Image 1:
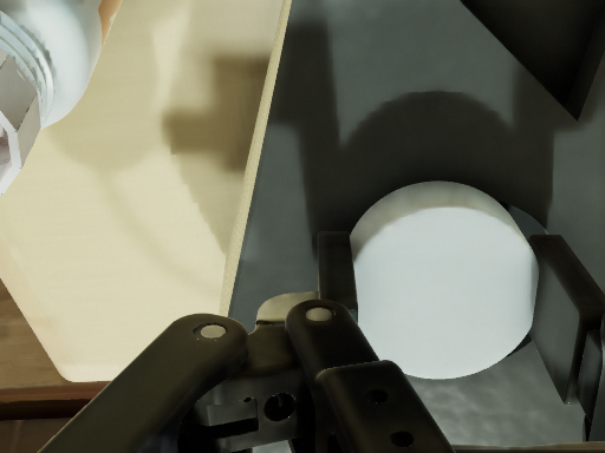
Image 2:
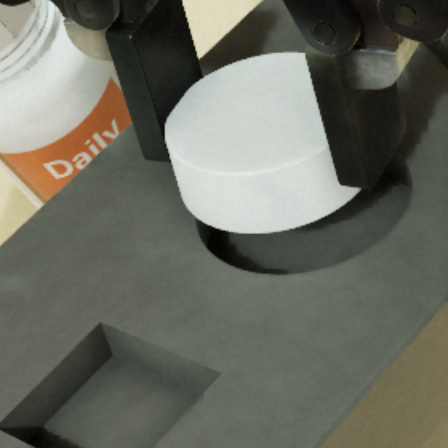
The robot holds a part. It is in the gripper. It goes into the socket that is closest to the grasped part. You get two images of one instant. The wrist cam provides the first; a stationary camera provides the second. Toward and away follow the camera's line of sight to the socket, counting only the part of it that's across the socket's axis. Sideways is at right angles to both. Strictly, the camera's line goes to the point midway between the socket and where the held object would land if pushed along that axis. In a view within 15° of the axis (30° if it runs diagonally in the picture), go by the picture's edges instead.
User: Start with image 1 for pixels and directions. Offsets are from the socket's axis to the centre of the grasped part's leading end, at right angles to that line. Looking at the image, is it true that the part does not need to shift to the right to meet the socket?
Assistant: No
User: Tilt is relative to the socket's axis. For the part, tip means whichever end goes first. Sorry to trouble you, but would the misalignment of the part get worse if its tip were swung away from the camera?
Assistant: Yes
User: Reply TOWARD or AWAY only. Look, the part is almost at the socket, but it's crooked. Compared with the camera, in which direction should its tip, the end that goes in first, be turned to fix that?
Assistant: TOWARD
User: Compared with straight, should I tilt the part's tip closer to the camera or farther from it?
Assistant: Closer to the camera.
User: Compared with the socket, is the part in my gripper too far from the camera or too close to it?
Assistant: It's too close to the camera.
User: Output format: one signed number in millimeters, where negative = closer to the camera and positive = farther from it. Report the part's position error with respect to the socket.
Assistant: -9.4
